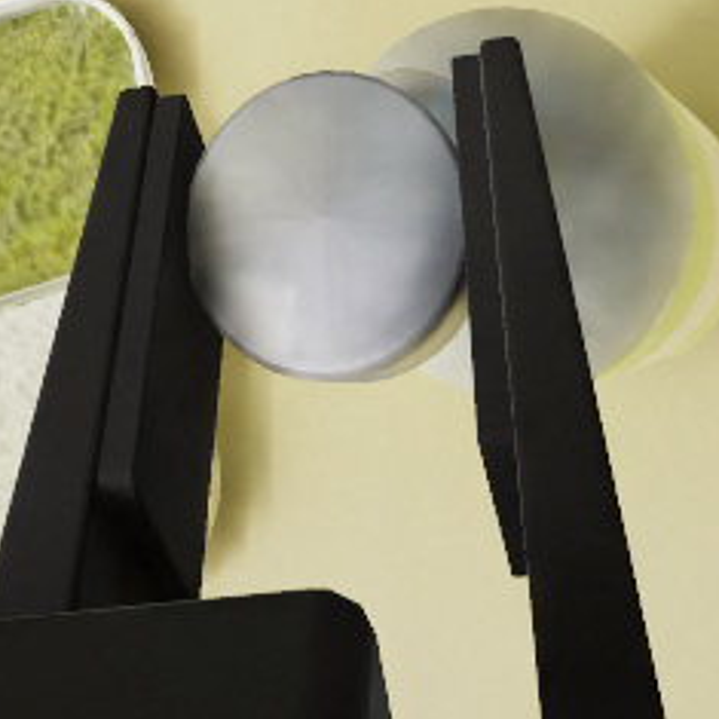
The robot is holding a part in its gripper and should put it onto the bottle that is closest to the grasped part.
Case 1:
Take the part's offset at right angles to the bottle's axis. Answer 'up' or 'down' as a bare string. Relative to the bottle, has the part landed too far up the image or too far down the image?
down
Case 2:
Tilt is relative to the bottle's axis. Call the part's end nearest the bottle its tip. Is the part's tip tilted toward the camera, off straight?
No.
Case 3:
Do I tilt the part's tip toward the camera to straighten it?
Yes.
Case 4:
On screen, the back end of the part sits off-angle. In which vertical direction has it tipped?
Up
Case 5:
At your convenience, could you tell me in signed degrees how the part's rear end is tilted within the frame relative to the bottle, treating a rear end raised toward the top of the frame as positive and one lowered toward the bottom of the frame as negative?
+5°
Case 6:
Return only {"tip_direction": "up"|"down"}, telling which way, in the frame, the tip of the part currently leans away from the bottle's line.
{"tip_direction": "down"}
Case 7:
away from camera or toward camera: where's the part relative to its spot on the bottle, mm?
toward camera, 8.5 mm
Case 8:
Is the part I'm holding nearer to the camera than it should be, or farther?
It's nearer than it should be.
